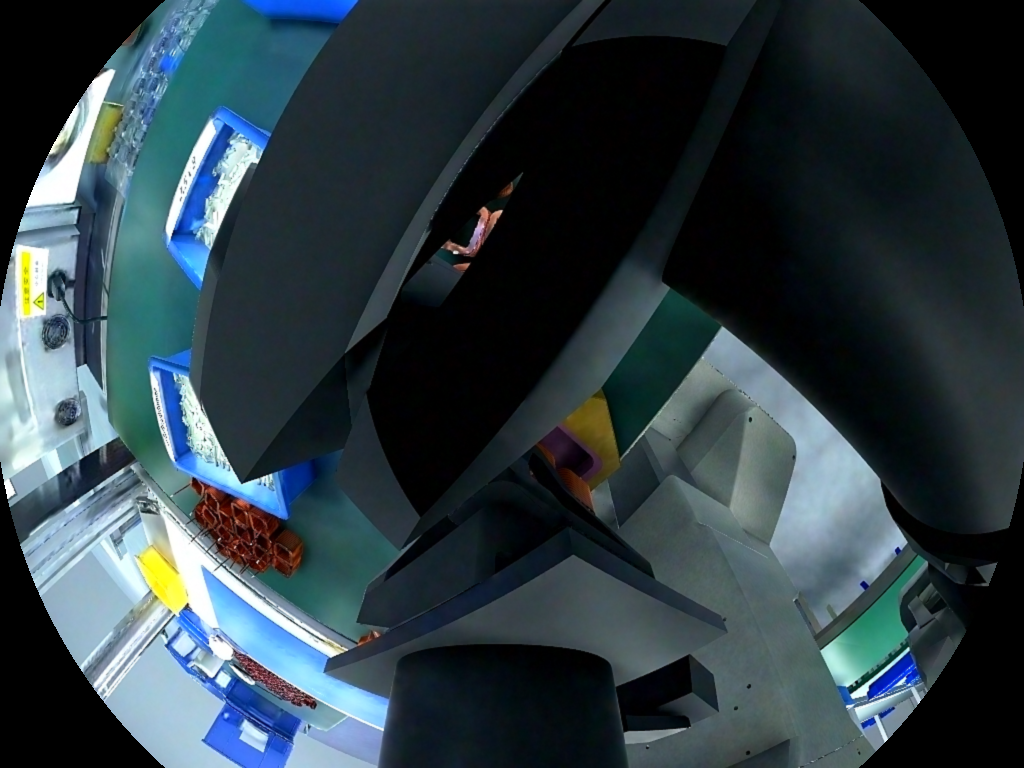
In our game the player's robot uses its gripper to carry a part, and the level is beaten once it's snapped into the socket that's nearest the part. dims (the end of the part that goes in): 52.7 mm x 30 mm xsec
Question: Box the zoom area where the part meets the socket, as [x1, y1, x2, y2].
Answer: [470, 340, 680, 550]
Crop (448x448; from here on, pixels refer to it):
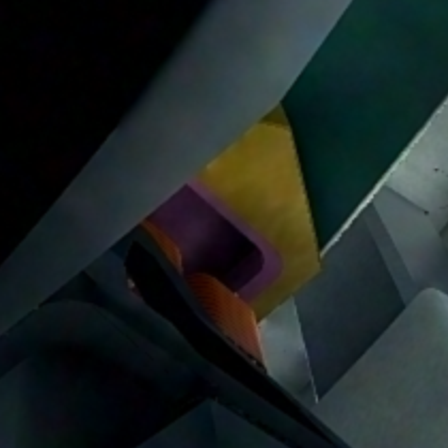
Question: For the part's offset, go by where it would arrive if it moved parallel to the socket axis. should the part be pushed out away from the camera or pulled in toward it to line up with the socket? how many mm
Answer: pushed out away from the camera, 2.2 mm
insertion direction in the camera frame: [0.10, -0.32, 0.94]
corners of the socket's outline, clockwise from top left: (62, 215), (138, 141), (274, 260), (197, 324)
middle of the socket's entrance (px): (169, 239)
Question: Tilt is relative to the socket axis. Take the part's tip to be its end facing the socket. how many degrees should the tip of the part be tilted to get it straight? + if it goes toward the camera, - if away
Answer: -3°
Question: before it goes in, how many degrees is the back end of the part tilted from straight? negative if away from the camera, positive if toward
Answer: -3°
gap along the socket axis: 3.27 cm
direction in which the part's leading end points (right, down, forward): [0.03, -0.37, 0.93]
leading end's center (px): (149, 296)
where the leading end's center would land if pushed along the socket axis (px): (152, 231)
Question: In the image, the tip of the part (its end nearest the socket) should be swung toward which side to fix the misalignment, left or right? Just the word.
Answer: right
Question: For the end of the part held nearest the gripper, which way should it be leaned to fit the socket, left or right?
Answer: left
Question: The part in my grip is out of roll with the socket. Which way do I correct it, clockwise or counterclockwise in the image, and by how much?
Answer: Counterclockwise, by 2°.
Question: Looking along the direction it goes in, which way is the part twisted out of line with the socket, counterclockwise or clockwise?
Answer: It's twisted 2° clockwise out of line.
